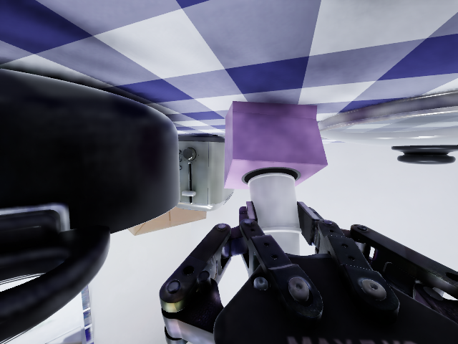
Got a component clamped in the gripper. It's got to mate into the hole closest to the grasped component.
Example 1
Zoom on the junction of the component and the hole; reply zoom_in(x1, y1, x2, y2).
zoom_in(200, 130, 320, 250)
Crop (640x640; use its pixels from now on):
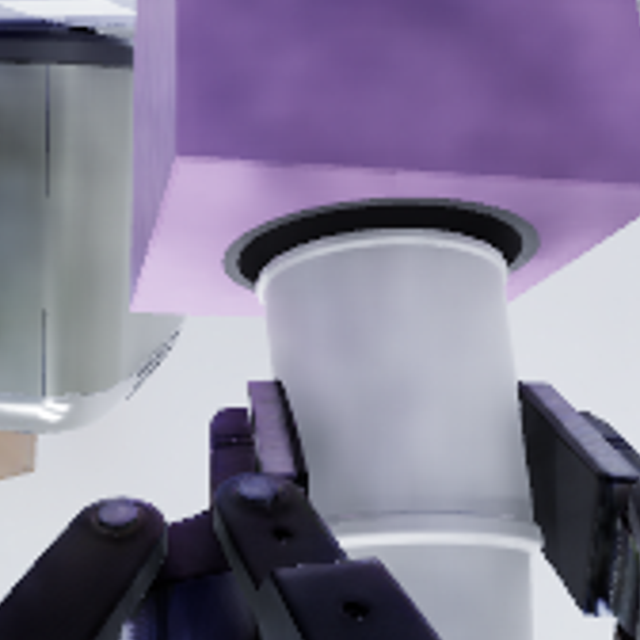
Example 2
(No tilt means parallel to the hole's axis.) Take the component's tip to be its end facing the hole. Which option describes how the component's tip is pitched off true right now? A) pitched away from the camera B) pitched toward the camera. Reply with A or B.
A
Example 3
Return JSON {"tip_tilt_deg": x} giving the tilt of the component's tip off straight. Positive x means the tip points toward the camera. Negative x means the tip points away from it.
{"tip_tilt_deg": -3}
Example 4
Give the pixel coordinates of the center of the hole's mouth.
(375, 260)
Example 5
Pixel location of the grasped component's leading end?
(378, 279)
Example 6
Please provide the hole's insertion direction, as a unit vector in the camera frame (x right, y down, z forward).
[0.01, -0.92, 0.40]
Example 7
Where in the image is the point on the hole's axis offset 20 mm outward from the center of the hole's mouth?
(386, 364)
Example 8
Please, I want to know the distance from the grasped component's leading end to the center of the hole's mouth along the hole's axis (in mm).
2.8 mm
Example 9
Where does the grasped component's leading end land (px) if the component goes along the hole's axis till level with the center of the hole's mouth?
(377, 265)
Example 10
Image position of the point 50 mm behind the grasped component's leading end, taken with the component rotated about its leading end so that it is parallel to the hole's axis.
(406, 560)
